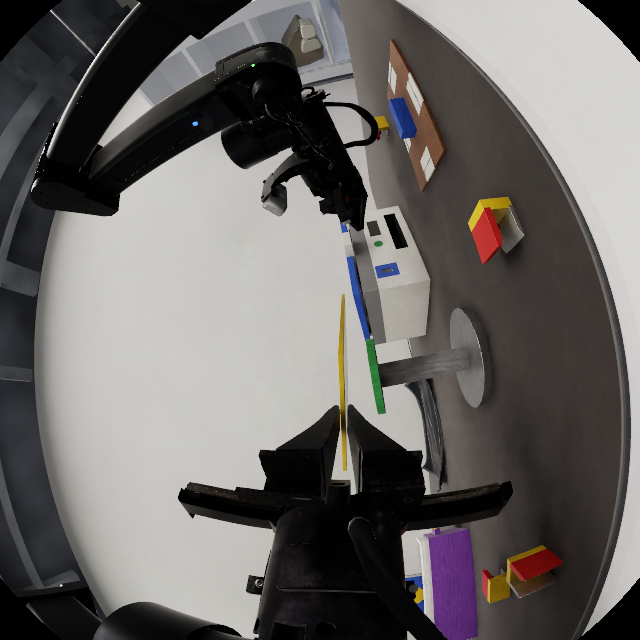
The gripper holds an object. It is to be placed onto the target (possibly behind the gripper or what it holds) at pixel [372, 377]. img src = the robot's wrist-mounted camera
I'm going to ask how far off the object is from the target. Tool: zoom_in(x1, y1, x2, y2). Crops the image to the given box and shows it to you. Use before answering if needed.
zoom_in(170, 260, 480, 570)
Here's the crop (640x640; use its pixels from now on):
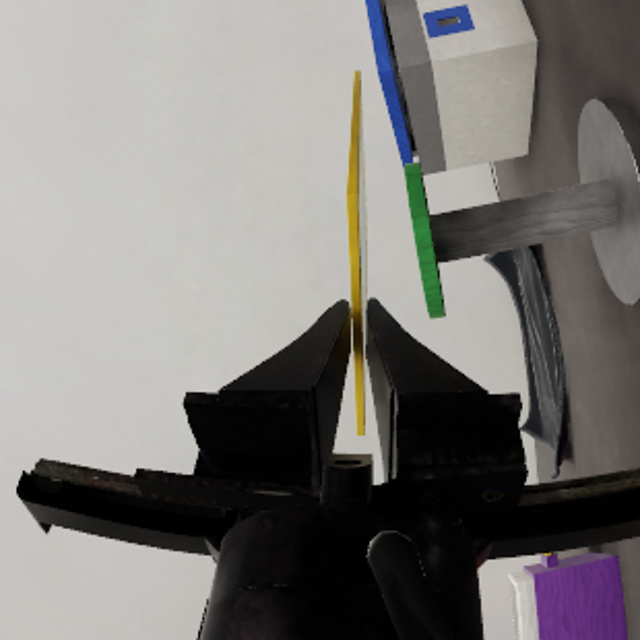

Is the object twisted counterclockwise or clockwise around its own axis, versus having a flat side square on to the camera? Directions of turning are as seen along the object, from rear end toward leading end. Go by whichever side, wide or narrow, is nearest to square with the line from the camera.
clockwise

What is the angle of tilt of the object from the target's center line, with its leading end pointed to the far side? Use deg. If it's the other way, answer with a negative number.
6

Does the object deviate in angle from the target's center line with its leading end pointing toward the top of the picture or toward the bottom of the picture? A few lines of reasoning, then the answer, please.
Leading end at [364, 230]
10 mm back along its center line: [340, 230]
If it were straight, that would be at [341, 234]
The difference has a component of 3.2 px toward the top of the picture
At about 2.3 px/mm, that's 3.2 / 2.3 = 1.4 mm
Its rear end leans asin(1.4 / 10) = 8° that way, so its leading end points toward the bottom of the picture
Final answer: down
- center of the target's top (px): [418, 241]
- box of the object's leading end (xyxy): [357, 70, 367, 436]
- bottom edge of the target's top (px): [430, 319]
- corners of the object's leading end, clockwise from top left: [360, 70], [367, 247], [364, 436], [357, 194]
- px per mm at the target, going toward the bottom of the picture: 2.2
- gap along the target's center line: 21.5 mm
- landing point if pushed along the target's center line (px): [413, 221]
